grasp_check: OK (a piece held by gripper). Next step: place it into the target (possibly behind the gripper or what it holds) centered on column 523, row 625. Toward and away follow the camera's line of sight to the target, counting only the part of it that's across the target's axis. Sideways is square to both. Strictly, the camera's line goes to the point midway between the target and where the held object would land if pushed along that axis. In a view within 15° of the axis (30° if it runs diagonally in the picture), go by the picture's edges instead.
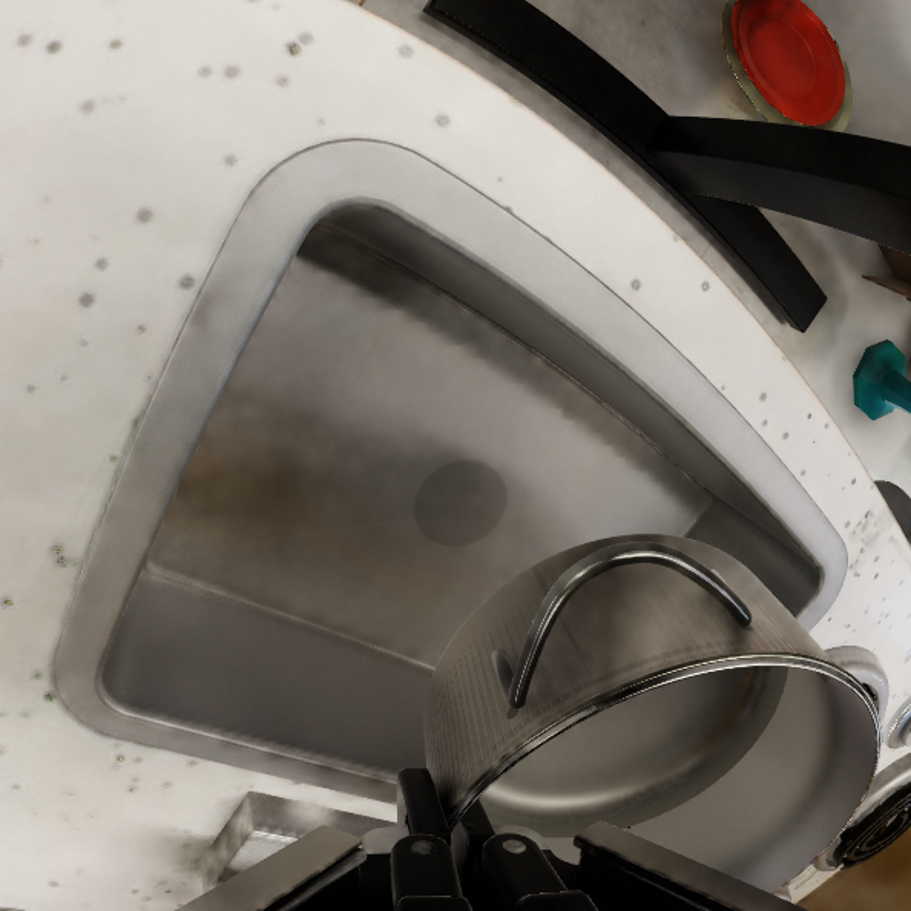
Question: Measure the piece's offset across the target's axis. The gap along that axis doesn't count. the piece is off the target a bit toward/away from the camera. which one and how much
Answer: away, 21.7 mm
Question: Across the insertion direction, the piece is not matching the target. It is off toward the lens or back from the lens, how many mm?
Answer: Back from the lens, 21.7 mm.
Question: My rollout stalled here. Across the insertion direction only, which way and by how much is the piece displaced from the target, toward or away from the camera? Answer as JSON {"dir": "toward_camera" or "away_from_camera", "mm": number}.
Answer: {"dir": "away_from_camera", "mm": 21.7}
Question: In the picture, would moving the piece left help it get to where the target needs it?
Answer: Yes
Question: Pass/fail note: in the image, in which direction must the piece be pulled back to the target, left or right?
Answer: Left
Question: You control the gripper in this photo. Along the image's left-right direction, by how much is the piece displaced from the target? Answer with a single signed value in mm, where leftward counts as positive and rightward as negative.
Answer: -12.0 mm
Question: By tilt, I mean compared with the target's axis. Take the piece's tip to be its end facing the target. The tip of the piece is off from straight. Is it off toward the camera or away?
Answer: away
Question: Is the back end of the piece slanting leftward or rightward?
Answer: It slants leftward.
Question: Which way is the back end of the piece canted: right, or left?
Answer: It's canted left.
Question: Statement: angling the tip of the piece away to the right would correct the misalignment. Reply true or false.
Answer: false
